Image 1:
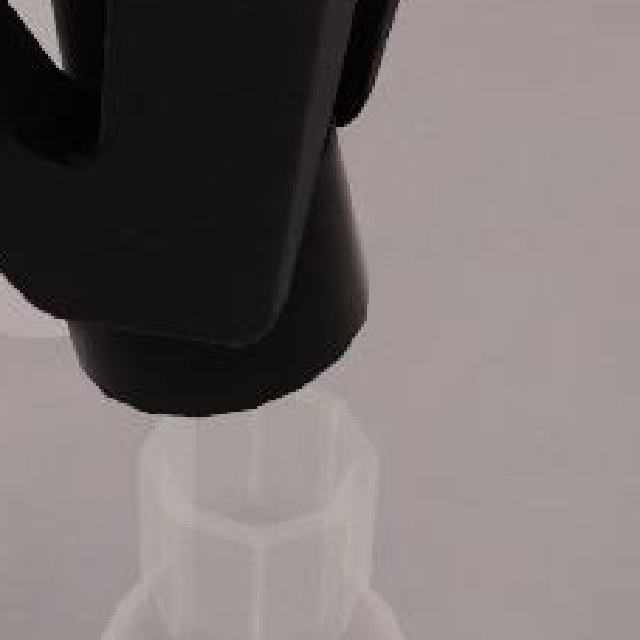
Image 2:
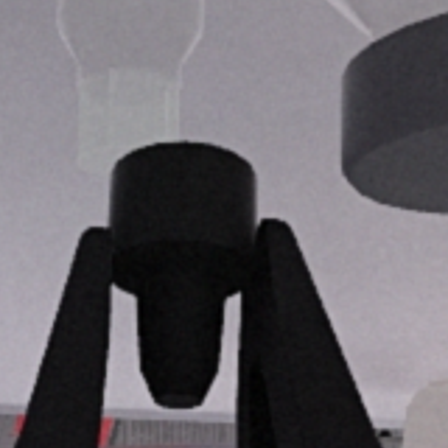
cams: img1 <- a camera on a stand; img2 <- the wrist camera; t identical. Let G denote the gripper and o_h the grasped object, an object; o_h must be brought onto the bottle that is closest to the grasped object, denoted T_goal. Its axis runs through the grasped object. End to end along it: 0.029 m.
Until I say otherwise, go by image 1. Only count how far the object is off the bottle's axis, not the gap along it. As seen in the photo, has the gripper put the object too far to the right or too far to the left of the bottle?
It has put it too far to the left.
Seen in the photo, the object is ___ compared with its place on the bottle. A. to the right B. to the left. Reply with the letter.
B
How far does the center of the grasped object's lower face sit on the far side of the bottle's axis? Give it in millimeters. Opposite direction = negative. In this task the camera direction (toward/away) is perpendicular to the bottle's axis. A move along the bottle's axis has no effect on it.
8.2
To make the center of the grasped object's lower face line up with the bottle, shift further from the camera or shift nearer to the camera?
Nearer
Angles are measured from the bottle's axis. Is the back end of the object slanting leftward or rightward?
It slants leftward.
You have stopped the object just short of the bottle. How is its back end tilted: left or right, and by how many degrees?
Left, 11°
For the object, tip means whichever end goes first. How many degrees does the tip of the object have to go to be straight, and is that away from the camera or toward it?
3°, away from the camera
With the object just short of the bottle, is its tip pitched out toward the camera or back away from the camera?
Out toward the camera
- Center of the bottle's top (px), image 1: [258, 454]
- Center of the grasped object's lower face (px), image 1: [221, 312]
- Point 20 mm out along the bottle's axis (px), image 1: [262, 200]
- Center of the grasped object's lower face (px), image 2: [183, 178]
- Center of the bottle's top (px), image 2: [128, 163]
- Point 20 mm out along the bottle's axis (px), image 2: [124, 313]
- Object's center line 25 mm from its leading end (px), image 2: [181, 367]
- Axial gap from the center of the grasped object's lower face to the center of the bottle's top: 3.6 mm
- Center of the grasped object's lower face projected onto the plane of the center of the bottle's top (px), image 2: [183, 151]
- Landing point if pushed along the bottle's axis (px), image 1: [220, 354]
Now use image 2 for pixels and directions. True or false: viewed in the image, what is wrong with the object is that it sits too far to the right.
True
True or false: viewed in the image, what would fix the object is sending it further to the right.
False
